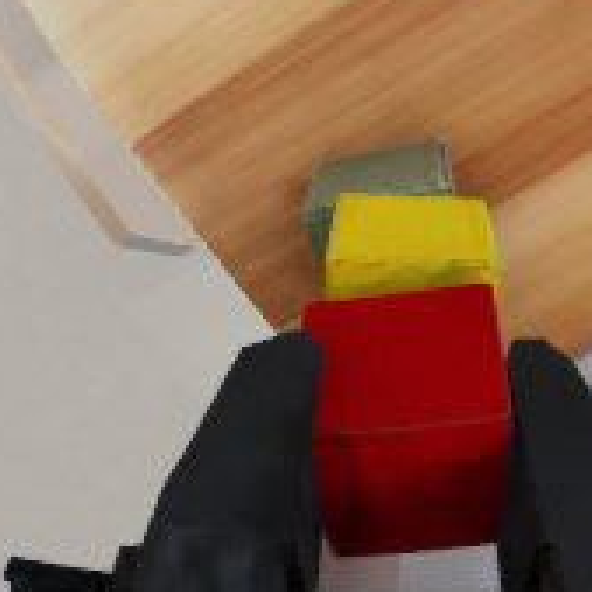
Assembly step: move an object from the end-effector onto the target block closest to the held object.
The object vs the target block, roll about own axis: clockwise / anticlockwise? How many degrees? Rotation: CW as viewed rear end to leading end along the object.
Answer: 11° anticlockwise

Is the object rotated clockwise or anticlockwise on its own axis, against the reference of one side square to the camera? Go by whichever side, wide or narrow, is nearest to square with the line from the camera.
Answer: anticlockwise

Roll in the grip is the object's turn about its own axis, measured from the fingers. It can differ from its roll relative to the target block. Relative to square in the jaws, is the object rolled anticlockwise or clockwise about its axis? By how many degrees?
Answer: 10° anticlockwise

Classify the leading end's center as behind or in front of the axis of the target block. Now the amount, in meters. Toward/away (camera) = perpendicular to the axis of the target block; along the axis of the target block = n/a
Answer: 0.0003 m behind

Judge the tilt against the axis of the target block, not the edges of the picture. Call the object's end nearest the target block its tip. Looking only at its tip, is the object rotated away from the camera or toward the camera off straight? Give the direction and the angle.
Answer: Toward the camera, 8°

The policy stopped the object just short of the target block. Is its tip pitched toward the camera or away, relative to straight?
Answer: Its tip is pitched toward the camera.
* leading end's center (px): [410, 359]
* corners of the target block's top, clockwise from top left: [324, 257], [503, 264], [488, 407], [325, 401]
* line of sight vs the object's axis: 42°
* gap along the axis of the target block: 0.0061 m
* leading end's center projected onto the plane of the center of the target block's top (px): [410, 339]
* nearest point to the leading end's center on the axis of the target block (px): [410, 357]
